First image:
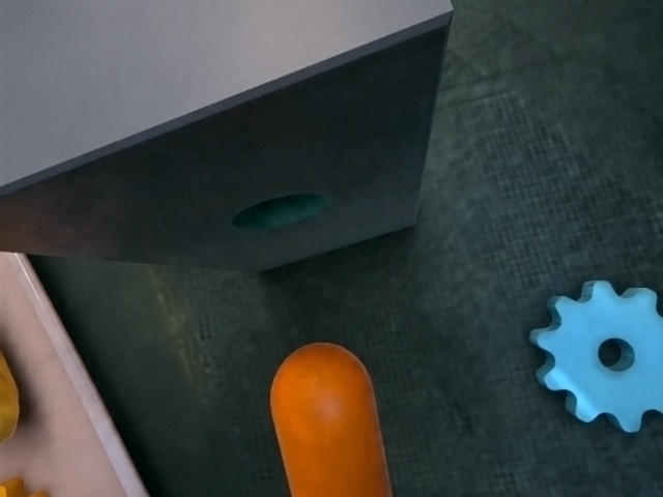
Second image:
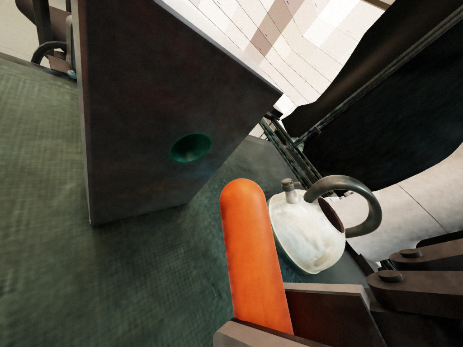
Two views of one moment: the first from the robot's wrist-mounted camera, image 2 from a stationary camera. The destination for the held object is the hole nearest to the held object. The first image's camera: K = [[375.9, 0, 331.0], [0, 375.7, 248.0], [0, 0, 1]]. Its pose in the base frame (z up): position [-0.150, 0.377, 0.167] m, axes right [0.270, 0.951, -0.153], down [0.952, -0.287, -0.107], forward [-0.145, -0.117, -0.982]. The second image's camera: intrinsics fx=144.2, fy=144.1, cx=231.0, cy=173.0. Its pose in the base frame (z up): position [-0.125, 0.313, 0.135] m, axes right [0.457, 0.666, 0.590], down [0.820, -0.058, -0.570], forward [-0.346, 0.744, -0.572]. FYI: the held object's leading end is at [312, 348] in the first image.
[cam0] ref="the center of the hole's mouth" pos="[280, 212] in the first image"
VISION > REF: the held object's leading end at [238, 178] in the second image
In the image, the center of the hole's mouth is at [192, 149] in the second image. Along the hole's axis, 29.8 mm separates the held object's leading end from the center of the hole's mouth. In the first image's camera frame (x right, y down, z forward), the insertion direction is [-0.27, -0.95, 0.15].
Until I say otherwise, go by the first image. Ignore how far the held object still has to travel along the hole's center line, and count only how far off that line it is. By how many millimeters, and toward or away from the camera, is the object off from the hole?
16 mm toward the camera.
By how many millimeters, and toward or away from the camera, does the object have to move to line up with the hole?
16 mm away from the camera.
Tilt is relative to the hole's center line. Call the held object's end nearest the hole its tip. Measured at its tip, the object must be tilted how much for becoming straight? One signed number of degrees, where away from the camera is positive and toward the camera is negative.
+20°
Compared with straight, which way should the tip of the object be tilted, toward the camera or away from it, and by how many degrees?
Away from the camera, 20°
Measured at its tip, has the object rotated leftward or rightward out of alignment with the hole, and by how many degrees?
Rightward, 3°
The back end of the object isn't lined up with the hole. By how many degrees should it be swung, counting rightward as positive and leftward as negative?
+3°
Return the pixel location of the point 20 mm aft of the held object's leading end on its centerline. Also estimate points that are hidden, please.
[332, 444]
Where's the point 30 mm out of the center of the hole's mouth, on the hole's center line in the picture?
[314, 341]
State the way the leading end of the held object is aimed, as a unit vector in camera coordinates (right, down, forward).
[-0.18, -0.96, -0.20]
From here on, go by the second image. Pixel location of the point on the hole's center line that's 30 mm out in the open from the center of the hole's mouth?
[214, 197]
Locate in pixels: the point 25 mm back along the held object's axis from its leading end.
[248, 241]
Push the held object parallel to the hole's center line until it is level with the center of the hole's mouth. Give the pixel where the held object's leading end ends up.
[210, 129]
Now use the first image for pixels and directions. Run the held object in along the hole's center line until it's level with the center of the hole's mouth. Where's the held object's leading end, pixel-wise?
[270, 192]
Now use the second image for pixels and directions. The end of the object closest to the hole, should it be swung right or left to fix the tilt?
It should be swung left.
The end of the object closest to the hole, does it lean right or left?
It leans right.
